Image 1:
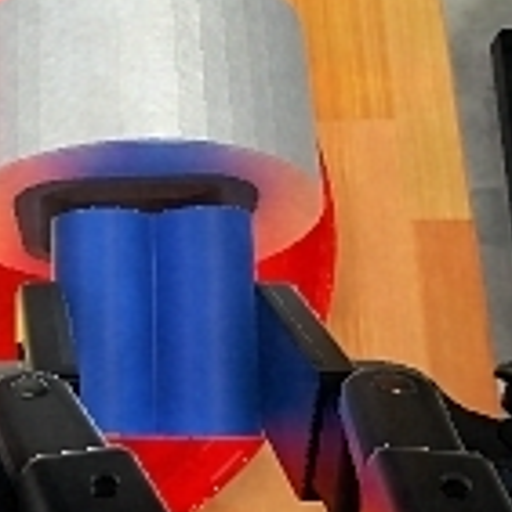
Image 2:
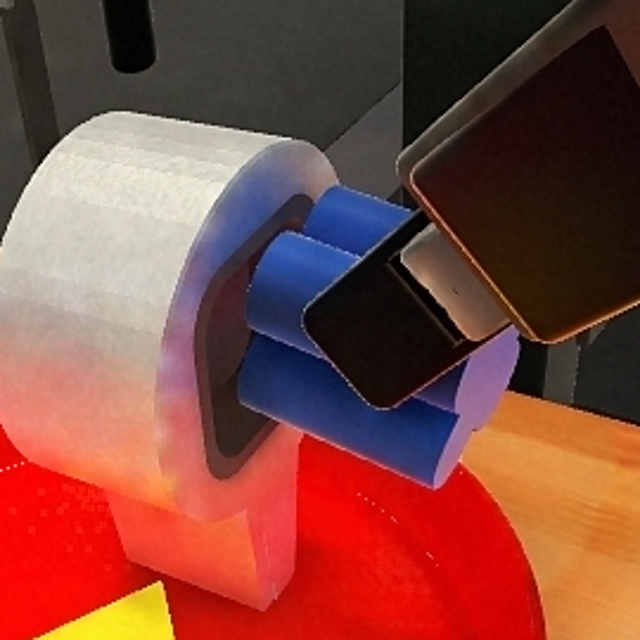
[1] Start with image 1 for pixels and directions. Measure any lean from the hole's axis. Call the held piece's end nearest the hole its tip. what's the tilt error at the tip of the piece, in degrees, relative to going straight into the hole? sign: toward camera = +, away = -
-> +9°
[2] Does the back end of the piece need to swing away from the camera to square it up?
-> No
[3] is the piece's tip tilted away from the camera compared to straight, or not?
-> no
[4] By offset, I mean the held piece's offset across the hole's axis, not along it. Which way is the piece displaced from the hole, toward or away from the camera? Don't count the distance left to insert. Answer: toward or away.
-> toward
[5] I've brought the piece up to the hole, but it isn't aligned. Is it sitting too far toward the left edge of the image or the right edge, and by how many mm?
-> The right edge, 2.9 mm
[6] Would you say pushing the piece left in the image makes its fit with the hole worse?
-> No
